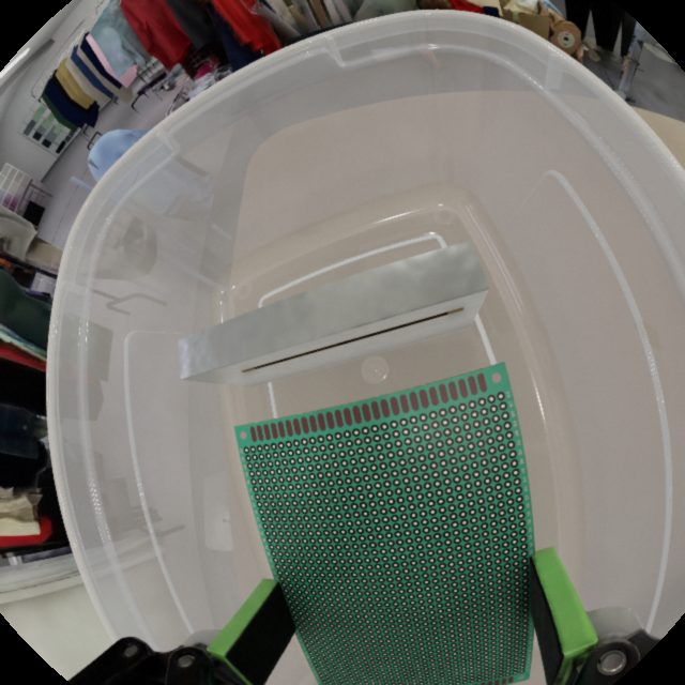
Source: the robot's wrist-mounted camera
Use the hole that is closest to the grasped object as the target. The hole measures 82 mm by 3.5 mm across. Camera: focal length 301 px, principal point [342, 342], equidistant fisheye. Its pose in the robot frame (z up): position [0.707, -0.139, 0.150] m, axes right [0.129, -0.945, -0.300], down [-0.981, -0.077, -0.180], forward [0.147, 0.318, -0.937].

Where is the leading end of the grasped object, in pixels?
[354, 401]
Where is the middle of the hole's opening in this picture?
[343, 343]
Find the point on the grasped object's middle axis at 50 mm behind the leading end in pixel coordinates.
[392, 567]
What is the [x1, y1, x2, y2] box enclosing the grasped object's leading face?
[233, 361, 504, 426]
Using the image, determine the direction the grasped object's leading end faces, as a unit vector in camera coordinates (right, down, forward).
[-0.21, -0.95, 0.22]
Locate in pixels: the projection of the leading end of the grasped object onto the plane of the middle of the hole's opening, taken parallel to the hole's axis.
[336, 316]
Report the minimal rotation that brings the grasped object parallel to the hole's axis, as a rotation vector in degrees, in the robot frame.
[-1, 2, 0]
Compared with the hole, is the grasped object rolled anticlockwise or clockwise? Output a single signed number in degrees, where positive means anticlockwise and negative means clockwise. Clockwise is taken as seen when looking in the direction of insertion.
0.9
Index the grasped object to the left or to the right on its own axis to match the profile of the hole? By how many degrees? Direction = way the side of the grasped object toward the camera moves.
Right, 0.9 degrees
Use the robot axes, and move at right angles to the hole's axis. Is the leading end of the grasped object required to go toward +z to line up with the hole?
No
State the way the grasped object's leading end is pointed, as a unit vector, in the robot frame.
[0.94, 0.35, 0.03]
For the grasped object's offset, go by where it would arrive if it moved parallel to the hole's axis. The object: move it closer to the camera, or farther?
Farther
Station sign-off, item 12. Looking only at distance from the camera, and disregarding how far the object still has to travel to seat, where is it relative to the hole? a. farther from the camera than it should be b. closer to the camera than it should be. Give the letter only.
b
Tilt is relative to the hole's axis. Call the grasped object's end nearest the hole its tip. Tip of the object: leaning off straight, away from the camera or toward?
Toward
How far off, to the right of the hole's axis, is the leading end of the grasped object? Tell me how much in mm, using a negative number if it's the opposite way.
0
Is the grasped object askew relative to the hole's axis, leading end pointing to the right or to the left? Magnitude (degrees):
Left, 0.4 degrees
